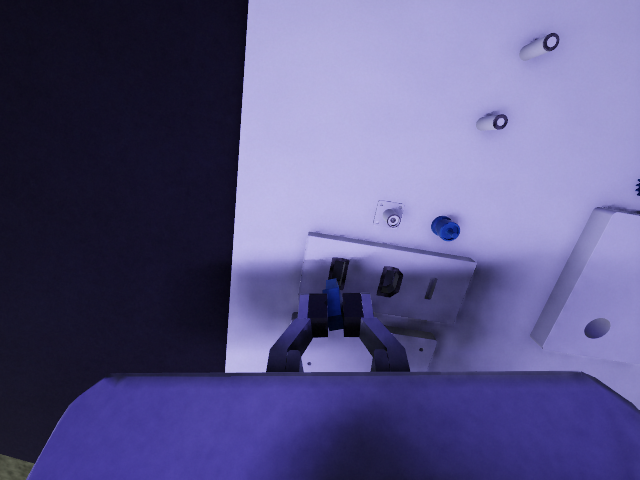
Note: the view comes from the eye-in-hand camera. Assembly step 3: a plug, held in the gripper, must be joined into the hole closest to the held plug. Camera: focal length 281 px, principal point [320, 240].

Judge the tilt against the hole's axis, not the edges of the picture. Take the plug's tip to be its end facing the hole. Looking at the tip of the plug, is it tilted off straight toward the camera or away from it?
Toward
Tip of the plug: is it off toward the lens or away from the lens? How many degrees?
Toward the lens, 6.9°
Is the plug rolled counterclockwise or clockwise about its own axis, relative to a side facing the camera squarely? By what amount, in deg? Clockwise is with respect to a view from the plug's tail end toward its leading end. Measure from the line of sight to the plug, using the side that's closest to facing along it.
Counterclockwise, 12.9°
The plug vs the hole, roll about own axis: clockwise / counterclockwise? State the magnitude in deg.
Counterclockwise, 24.2°
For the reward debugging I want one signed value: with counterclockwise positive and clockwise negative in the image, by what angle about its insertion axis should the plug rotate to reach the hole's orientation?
-24.2°
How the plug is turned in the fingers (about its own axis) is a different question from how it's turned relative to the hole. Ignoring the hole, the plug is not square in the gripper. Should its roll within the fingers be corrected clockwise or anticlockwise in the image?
Clockwise
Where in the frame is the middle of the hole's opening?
[337, 273]
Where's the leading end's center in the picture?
[334, 291]
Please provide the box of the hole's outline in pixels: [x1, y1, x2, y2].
[330, 260, 345, 287]
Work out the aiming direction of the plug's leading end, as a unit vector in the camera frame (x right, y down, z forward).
[0.04, -0.45, 0.89]
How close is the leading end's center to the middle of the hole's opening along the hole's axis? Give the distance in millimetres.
23.8 mm
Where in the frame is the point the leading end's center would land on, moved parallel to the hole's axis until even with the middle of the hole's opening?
[333, 274]
